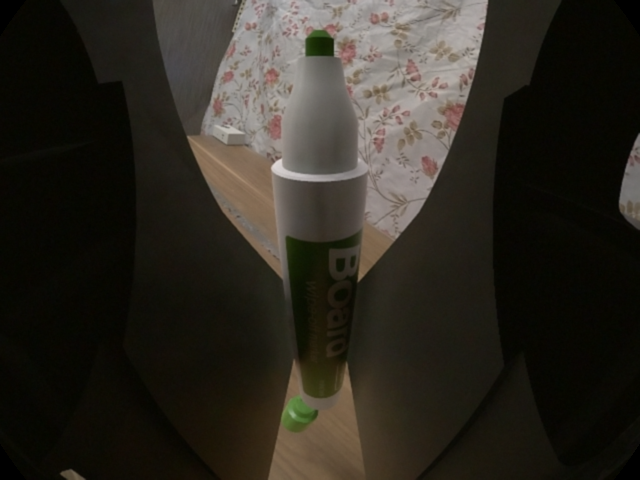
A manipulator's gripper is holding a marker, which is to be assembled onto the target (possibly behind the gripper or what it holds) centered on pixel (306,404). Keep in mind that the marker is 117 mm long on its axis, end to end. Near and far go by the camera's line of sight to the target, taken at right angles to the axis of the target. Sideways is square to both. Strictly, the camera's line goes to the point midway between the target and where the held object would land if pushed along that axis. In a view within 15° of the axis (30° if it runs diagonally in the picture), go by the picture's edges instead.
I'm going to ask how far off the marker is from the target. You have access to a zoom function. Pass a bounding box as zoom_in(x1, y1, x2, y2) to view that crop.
zoom_in(270, 340, 370, 440)
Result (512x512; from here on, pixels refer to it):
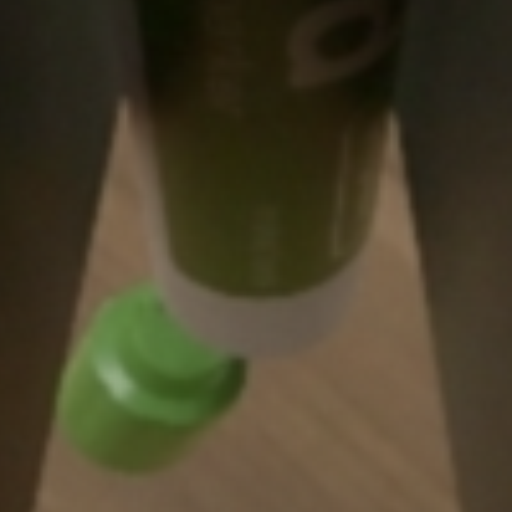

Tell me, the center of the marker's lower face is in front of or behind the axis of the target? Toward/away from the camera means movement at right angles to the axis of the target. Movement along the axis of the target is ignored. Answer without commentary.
In front

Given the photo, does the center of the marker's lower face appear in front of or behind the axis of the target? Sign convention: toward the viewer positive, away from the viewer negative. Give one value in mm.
2.5

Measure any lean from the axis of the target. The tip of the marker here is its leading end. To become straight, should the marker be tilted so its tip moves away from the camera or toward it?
It should be tilted so its tip moves toward the camera.

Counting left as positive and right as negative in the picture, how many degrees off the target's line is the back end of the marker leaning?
13°

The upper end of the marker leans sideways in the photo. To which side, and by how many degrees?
Left, 13°
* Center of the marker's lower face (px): (259, 268)
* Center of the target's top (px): (186, 330)
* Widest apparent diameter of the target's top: 109 px
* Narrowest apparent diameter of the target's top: 93 px
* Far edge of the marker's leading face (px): (308, 190)
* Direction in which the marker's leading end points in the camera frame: [0.00, 0.84, 0.54]
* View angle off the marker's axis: 24°
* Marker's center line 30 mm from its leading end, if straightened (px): (383, 91)
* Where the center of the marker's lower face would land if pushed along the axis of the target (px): (192, 360)
